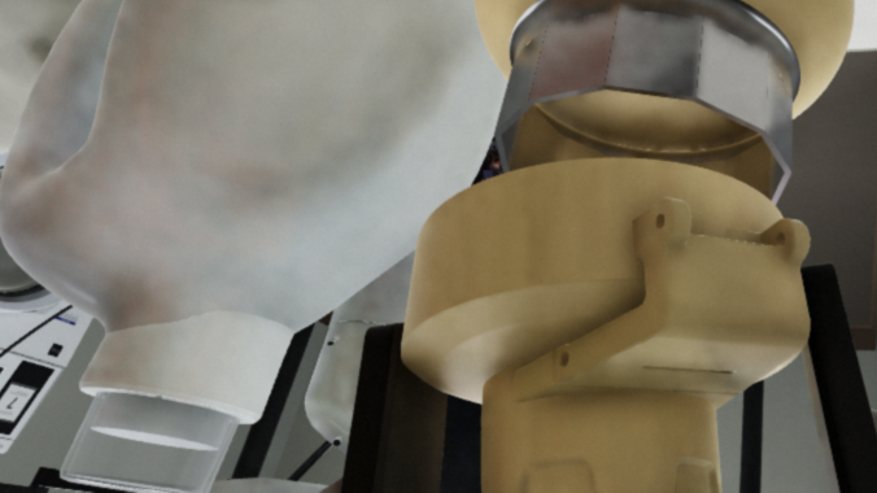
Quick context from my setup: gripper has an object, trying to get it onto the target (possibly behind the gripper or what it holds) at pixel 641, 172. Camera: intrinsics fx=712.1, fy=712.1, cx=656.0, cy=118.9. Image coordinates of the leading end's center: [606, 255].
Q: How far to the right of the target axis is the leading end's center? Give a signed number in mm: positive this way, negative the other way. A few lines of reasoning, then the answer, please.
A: Leading end at [606, 255], target at [641, 172]
Gap along the axis ≈ 21.6 mm
Pushed straight on, it lands at [621, 157]
Its miss has a component of 21.9 px to the left
Scale that way ≈ 4.76 px/mm
Offset = 21.9 / 4.76 = 4.6 mm
Answer: -4.6
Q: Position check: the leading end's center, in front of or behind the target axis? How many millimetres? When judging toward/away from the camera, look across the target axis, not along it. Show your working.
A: Leading end at [606, 255], target at [641, 172]
Gap along the axis ≈ 21.6 mm
Pushed straight on, it lands at [621, 157]
Its miss has a component of 11.9 px toward the viewer
Scale that way ≈ 2.27 px/mm
Offset = 11.9 / 2.27 = 5.2 mm
Answer: 5.2 mm in front
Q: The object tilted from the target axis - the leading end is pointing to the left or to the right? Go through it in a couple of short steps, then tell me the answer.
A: Leading end at [606, 255]
30 mm back along its center line: [608, 421]
If it were straight, that would be at [579, 423]
The difference has a component of 28.6 px to the right
At about 5.98 px/mm, that's 28.6 / 5.98 = 4.8 mm
Its tail end leans asin(4.8 / 30) = 9° that way, so its leading end points to the left
Answer: Left
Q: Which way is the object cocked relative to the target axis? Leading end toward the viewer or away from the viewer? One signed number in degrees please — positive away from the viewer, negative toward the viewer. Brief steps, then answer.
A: If it were straight, the object would be seen about 69° from end-on
It's seen about 65° from end-on
Its tail end leans 69 - 65 = 4° toward the viewer, so its leading end points away from the viewer
Answer: 4
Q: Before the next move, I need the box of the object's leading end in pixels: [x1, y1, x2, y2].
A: [417, 156, 786, 320]
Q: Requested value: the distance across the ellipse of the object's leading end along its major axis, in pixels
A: 370
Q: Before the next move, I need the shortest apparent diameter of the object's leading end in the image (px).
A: 164
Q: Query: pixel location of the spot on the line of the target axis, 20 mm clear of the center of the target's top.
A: [629, 260]
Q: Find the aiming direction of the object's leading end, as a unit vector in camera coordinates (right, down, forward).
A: [-0.06, -0.81, 0.58]
